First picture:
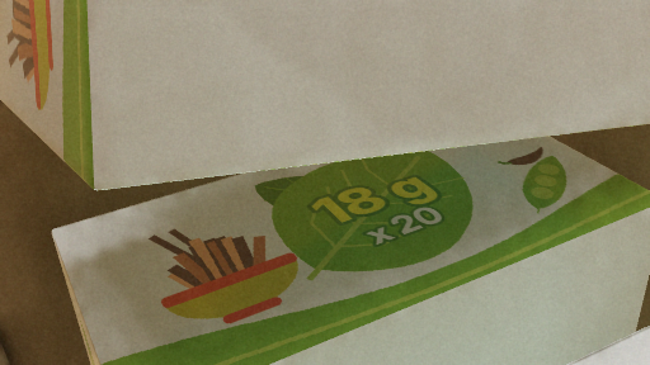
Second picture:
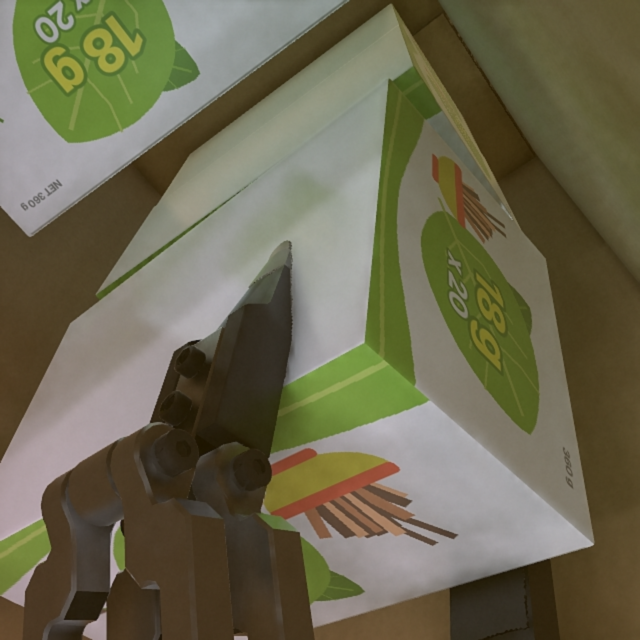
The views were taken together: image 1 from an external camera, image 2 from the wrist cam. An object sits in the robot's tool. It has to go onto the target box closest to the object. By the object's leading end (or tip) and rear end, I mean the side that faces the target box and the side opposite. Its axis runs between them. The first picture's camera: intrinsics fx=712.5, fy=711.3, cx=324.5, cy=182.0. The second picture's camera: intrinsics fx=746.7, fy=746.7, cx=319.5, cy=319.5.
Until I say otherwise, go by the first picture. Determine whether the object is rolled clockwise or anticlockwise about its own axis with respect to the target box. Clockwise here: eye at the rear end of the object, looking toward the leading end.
anticlockwise
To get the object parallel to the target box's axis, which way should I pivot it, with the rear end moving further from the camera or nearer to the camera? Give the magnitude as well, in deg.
nearer, 14°
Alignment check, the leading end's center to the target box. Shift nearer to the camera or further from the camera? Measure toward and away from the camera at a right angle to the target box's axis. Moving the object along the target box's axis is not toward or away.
further
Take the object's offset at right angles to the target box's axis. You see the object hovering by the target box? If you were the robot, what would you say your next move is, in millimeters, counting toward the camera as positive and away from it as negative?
-7 mm
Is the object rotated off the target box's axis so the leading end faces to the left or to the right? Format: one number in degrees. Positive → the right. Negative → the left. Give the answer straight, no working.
-6
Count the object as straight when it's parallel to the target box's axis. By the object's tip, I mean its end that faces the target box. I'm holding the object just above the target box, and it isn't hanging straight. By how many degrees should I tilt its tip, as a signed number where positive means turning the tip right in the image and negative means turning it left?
6°
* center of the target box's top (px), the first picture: (358,212)
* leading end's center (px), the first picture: (364,110)
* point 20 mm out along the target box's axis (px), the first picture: (356,142)
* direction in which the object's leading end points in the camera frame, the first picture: [-0.06, 0.95, 0.29]
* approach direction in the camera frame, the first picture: [0.05, 0.85, 0.52]
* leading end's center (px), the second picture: (287,291)
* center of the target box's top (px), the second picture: (303,269)
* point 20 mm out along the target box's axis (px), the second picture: (299,294)
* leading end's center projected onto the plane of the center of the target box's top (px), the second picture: (295,250)
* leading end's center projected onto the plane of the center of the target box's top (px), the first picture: (366,228)
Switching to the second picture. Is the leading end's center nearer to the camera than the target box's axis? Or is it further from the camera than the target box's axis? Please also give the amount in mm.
nearer, 7 mm
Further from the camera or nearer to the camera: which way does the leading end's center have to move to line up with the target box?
further
